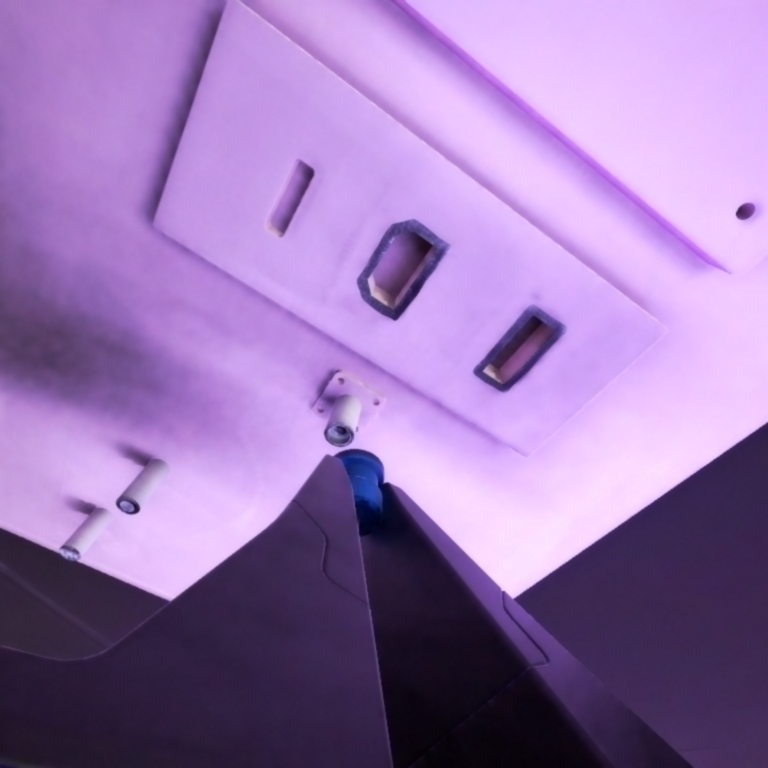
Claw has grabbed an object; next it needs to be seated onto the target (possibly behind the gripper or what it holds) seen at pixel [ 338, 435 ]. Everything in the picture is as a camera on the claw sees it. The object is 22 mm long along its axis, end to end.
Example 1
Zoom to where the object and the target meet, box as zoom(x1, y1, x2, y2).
zoom(320, 410, 460, 550)
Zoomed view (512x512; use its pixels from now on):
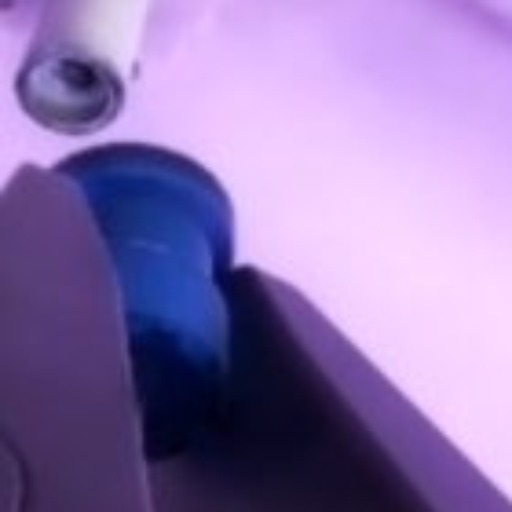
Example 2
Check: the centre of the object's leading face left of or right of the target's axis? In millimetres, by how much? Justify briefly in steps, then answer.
Leading end at x=130, y=220, target at x=68, y=93
Gap along the axis ≈ 16.1 mm
Pushed straight on, it lands at x=162, y=74
Its miss has a component of 86.2 px right
Scale that way ≈ 13.43 px/mm
Offset = 86.2 / 13.43 = 6.4 mm
So: 6.4 mm right
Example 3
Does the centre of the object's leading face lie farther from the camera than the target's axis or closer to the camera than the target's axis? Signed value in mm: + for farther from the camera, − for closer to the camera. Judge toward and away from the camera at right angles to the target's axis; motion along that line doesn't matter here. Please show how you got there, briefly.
Leading end at x=130, y=220, target at x=68, y=93
Gap along the axis ≈ 16.1 mm
Pushed straight on, it lands at x=162, y=74
Its miss has a component of 42.0 px closer to the camera
Scale that way ≈ 10.72 px/mm
Offset = 42.0 / 10.72 = 3.9 mm
So: -3.9
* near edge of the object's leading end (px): x=153, y=139
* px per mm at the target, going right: 13.3
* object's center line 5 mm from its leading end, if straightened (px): x=118, y=273
